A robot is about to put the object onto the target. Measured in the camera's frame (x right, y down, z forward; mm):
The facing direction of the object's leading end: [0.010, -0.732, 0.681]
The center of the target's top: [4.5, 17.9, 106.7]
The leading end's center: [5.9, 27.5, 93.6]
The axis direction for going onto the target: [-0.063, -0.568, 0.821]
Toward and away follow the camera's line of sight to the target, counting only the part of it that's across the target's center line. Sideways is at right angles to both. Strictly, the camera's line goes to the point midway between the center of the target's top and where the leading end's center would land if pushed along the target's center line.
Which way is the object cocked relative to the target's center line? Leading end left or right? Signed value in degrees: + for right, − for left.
6
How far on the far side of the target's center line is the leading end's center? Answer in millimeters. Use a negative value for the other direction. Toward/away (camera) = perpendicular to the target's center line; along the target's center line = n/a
0.4
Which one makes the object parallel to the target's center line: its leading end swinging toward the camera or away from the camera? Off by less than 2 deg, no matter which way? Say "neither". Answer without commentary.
Away
